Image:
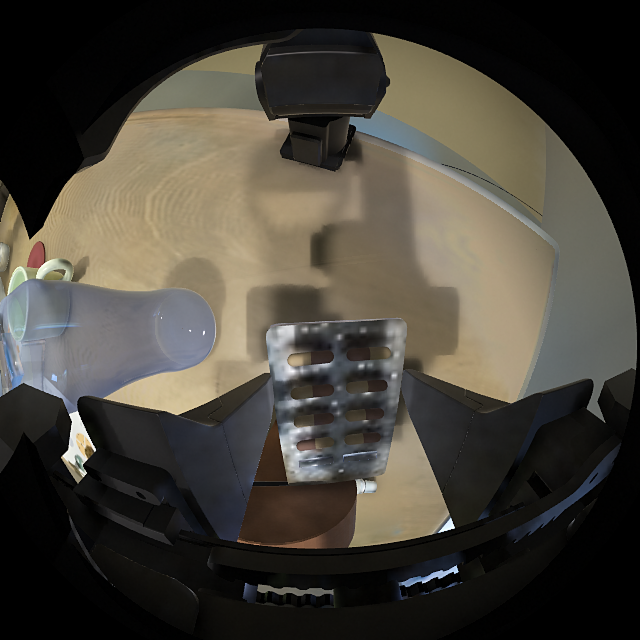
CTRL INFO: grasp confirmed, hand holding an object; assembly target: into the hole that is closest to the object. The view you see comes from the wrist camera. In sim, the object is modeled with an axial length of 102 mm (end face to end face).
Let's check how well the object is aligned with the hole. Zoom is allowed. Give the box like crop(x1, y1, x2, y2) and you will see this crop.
crop(180, 280, 500, 600)
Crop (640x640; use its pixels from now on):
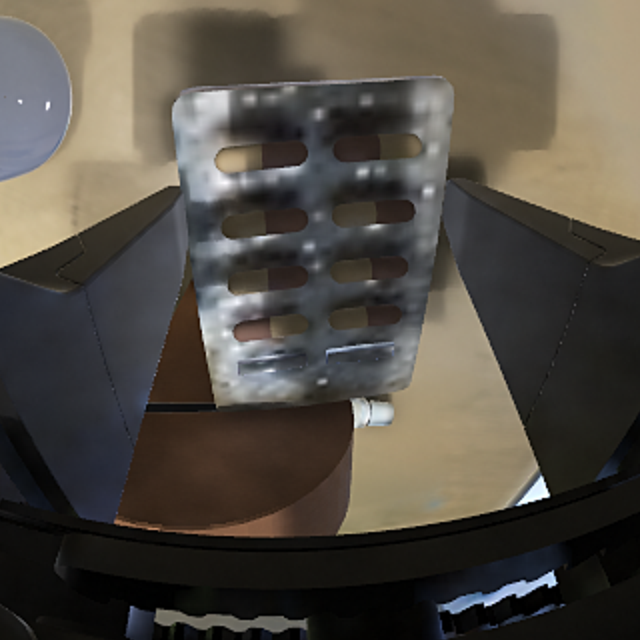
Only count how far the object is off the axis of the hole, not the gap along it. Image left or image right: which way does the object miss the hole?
Image right
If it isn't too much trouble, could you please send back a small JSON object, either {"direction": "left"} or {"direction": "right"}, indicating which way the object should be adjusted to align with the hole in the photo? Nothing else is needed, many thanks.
{"direction": "left"}
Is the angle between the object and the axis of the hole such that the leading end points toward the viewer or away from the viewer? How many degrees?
away, 15°
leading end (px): (314, 403)
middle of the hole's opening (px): (192, 409)
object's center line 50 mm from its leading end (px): (318, 286)
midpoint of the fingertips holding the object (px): (315, 207)
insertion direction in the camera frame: [0.04, 1.00, 0.04]
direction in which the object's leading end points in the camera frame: [0.03, 0.95, 0.30]
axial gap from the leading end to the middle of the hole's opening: 2.1 mm
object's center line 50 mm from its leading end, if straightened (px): (313, 259)
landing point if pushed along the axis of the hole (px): (315, 408)
